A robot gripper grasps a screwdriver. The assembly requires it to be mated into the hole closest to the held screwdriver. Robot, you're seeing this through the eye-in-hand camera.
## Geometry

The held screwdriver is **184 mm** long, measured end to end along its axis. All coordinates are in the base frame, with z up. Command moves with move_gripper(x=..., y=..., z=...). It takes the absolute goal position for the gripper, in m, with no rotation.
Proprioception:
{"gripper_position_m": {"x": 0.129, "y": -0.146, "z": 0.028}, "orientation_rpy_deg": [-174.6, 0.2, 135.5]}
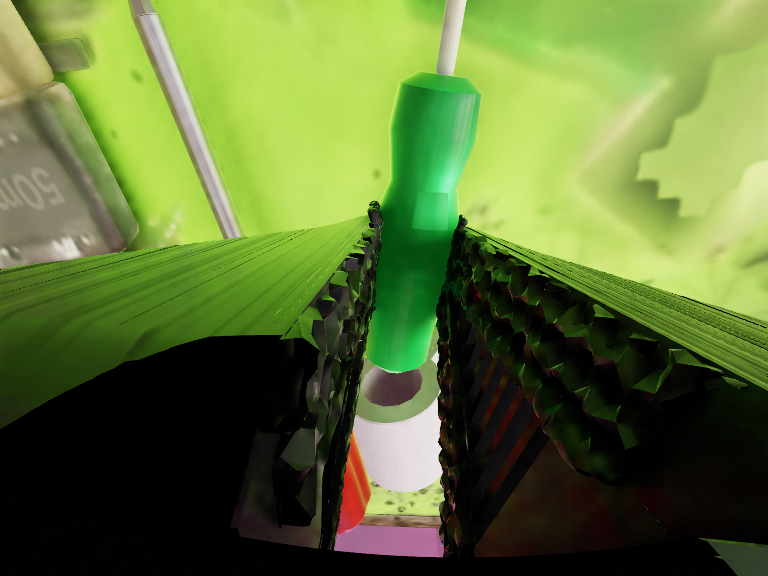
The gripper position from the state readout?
{"x": 0.129, "y": -0.146, "z": 0.028}
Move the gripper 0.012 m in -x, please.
move_gripper(x=0.117, y=-0.146, z=0.028)
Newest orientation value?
[-174.6, 0.2, 135.5]
